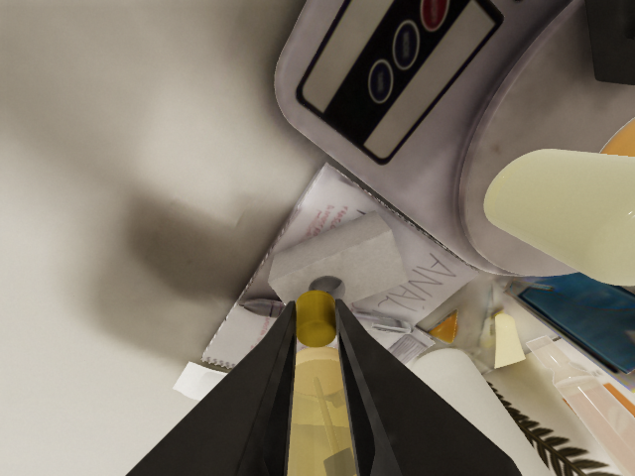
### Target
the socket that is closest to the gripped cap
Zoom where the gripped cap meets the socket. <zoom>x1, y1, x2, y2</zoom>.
<zoom>270, 250, 390, 370</zoom>
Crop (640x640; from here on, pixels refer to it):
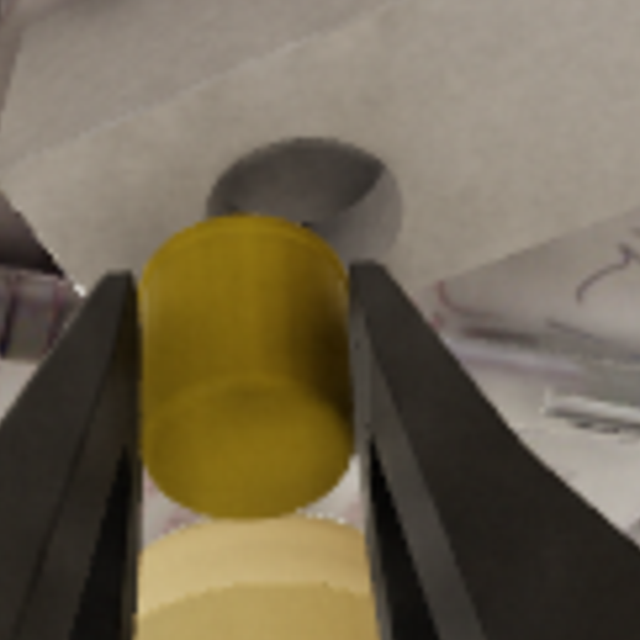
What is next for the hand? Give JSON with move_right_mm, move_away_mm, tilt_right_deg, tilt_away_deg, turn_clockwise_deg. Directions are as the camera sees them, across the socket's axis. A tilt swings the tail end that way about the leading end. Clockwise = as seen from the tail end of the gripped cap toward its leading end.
{"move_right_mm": 7.3, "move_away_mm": 2.7, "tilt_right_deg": 1, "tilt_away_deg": 1, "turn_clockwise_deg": 0}
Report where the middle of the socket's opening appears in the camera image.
(304, 217)
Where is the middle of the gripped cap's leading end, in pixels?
(243, 294)
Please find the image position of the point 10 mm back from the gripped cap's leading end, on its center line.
(246, 373)
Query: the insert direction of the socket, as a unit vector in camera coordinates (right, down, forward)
[-0.05, -0.47, 0.88]
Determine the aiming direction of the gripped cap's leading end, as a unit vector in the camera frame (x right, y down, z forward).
[-0.03, -0.46, 0.89]
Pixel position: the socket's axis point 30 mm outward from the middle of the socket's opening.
(333, 448)
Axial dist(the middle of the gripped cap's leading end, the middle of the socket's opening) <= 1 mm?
no
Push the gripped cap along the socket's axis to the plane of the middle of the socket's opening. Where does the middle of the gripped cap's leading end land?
(239, 205)
